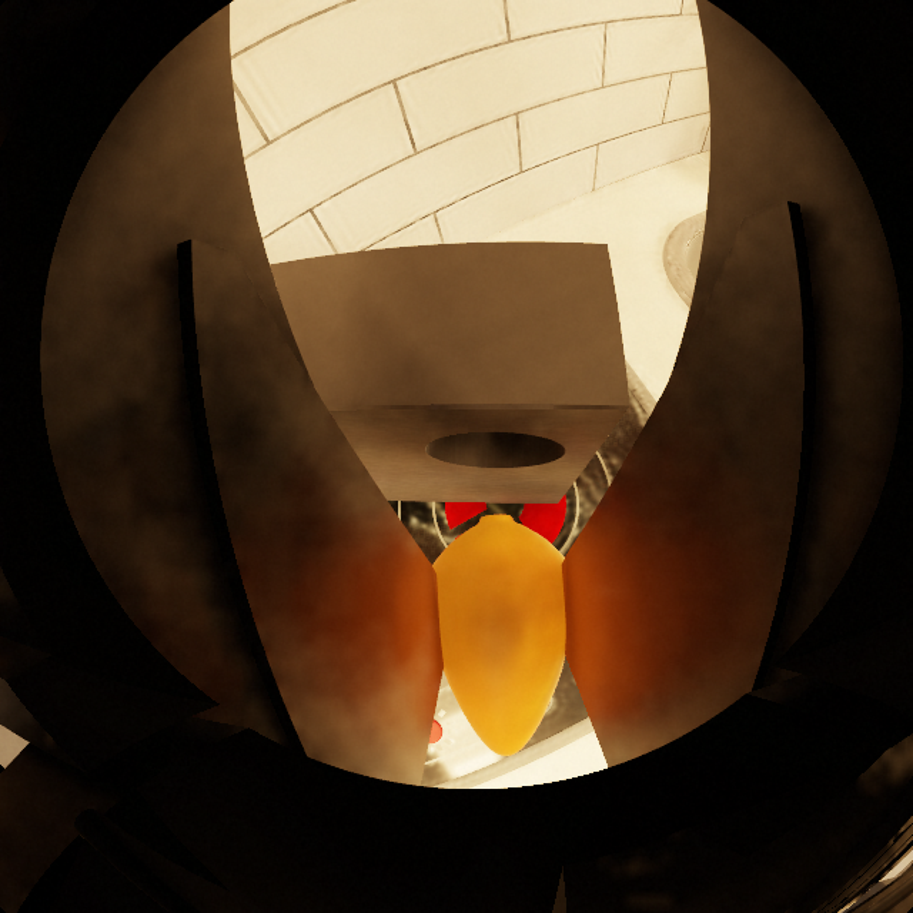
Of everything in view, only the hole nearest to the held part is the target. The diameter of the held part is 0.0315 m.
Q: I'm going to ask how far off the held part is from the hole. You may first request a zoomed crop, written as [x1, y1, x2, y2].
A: [160, 413, 660, 913]
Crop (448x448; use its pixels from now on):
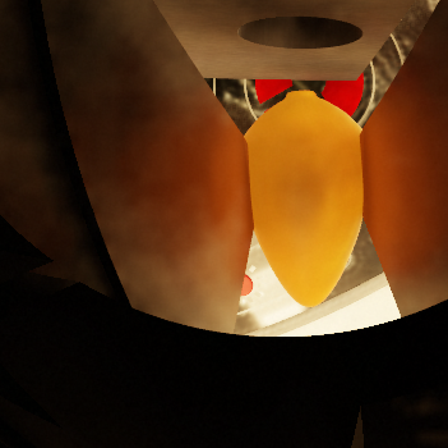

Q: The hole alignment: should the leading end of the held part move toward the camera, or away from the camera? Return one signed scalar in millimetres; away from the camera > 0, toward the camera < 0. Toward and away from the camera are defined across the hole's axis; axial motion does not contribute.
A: -1.8

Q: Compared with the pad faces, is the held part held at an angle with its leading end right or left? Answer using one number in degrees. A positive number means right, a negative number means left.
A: 0

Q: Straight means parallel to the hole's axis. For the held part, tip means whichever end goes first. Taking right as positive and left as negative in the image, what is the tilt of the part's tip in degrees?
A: -5°

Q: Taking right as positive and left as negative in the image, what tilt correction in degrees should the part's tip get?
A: 5°
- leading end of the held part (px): [300, 90]
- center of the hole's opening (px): [300, 35]
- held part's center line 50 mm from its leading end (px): [311, 282]
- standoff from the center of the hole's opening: 14.2 mm
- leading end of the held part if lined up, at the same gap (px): [299, 90]
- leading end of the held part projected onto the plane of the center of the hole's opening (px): [301, 36]
